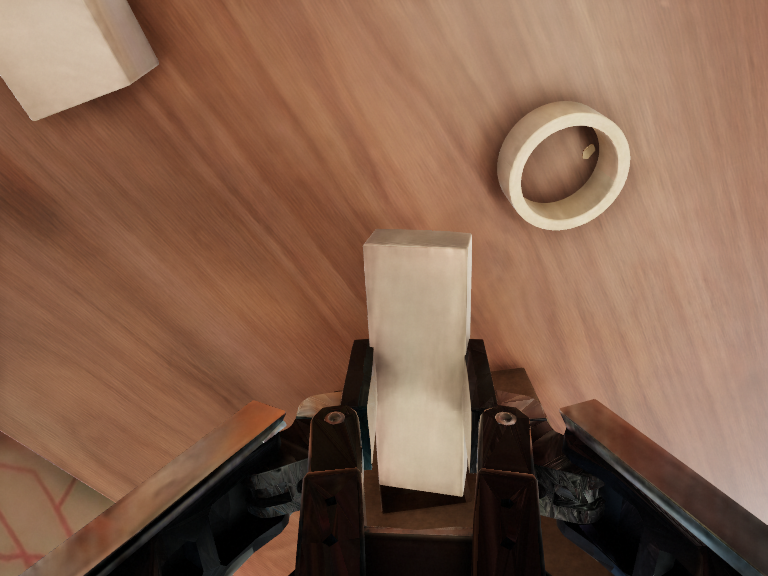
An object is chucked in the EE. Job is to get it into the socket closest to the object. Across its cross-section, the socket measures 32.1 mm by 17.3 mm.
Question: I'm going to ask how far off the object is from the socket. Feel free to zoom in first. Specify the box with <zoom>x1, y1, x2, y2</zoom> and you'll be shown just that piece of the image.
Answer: <zoom>220, 200, 580, 560</zoom>
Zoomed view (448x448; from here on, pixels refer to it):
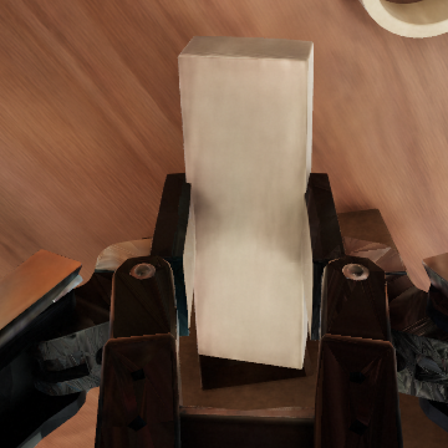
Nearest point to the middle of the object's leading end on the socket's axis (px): [252, 343]
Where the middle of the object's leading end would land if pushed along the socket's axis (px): [254, 357]
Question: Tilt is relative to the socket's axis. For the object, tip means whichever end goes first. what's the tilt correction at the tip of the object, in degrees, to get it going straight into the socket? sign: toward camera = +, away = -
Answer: -8.8°
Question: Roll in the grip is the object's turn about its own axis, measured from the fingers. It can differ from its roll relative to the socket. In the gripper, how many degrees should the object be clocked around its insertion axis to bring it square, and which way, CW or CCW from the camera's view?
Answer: 10.2° CCW
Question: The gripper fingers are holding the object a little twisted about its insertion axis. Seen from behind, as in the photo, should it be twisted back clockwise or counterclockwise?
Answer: Counterclockwise
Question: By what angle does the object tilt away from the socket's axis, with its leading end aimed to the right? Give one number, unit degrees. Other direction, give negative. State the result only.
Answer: -1.3
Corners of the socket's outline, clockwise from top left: [196, 339], [301, 325], [314, 375], [201, 390]
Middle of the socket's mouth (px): [253, 356]
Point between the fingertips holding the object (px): [246, 204]
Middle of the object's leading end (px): [253, 343]
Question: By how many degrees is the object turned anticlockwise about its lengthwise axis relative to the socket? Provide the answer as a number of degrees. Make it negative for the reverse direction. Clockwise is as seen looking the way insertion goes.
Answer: -18.3
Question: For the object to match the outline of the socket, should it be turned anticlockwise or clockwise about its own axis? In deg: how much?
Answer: 18.3 degrees anticlockwise
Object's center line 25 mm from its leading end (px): [251, 273]
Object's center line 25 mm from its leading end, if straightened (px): [249, 283]
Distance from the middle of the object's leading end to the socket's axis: 0.4 mm
